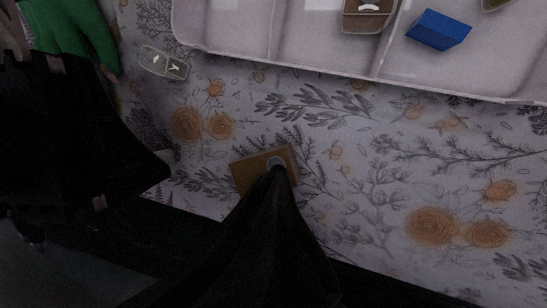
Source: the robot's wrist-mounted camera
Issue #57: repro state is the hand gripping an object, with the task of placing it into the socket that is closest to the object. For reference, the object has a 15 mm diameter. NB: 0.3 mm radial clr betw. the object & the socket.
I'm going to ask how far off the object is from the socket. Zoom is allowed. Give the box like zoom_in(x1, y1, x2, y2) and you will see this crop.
zoom_in(240, 120, 340, 220)
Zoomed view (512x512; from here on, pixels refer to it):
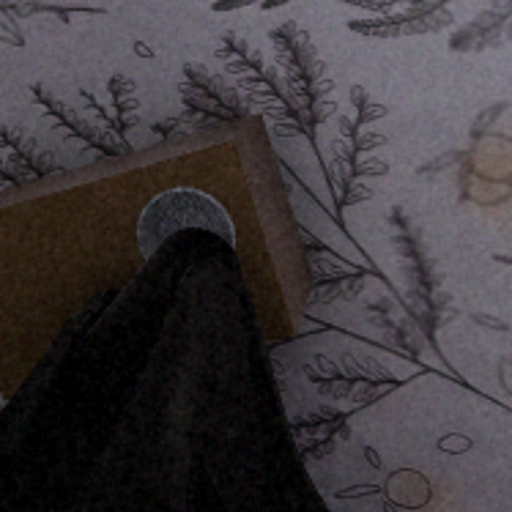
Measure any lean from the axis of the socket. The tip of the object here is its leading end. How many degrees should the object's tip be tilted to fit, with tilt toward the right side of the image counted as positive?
-3.4°
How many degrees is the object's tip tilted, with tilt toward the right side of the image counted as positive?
3.4°
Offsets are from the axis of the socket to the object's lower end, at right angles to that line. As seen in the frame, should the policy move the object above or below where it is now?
Above
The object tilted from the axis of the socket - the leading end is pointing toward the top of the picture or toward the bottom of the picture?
Up
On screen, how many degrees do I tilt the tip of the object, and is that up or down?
5.8°, down
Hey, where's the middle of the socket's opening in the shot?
(185, 236)
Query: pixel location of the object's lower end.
(198, 268)
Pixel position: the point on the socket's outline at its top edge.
(185, 191)
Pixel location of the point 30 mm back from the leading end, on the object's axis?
(138, 355)
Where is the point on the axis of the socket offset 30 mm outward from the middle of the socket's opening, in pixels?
(135, 297)
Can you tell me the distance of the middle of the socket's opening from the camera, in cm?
15.6 cm
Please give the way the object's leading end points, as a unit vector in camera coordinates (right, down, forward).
[0.30, -0.31, 0.90]
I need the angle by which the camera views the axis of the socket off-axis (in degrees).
21.0°
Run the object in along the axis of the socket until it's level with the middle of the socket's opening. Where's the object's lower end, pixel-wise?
(199, 267)
